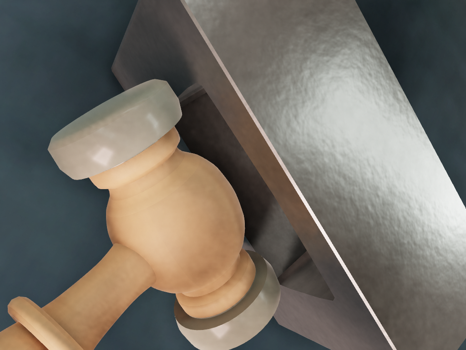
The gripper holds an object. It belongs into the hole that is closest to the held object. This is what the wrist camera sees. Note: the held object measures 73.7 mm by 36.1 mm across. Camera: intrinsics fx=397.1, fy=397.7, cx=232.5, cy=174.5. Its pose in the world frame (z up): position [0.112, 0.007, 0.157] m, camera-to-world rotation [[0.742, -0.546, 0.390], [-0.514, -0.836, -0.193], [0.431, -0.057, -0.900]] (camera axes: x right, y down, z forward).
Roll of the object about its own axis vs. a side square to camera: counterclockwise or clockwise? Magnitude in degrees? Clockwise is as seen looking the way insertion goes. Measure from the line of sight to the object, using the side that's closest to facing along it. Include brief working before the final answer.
Across its leading end, its midline runs from [159, 81] to [261, 262]
Square to the camera, that would run from [137, 102] to [293, 260]
So it's rolled about 27° clockwise
Final answer: clockwise, 27°
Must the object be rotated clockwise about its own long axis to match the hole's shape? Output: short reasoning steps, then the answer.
Across its leading end, its midline runs from [159, 81] to [261, 262]
Matched to the hole, that would run from [145, 90] to [278, 263]
So it's rolled about 14° clockwise
Final answer: no
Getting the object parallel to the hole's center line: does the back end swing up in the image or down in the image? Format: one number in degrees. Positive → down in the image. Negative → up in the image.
-8
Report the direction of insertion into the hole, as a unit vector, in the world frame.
[1.00, 0.00, 0.00]
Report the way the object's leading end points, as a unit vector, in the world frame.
[0.97, 0.08, -0.23]
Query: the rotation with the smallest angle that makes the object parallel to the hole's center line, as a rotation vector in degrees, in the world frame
[0, -13, -5]
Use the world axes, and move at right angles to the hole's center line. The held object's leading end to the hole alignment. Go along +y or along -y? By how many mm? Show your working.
Move down in the image ≈ 9.6 mm, along [0.00, -0.97, 0.24]
Move farther from the camera ≈ 1.1 mm, along [0.00, -0.24, -0.97]
y: 9.6 × -0.97 + 1.1 × -0.24 = -9.6 mm
Final answer: -y, 9.6 mm
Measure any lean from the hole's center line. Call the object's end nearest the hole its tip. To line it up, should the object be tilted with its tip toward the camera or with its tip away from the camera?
Tilt it 12° with its tip toward the camera.
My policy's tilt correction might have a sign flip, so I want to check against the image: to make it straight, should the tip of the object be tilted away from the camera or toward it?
The tip should be tilted toward the camera.
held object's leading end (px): [215, 182]
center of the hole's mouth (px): [244, 199]
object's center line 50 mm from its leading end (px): [87, 308]
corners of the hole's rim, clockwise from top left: [163, 110], [199, 76], [341, 305], [275, 284]
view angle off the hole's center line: 68°
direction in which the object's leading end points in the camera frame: [0.58, -0.58, 0.57]
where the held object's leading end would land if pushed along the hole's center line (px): [227, 173]
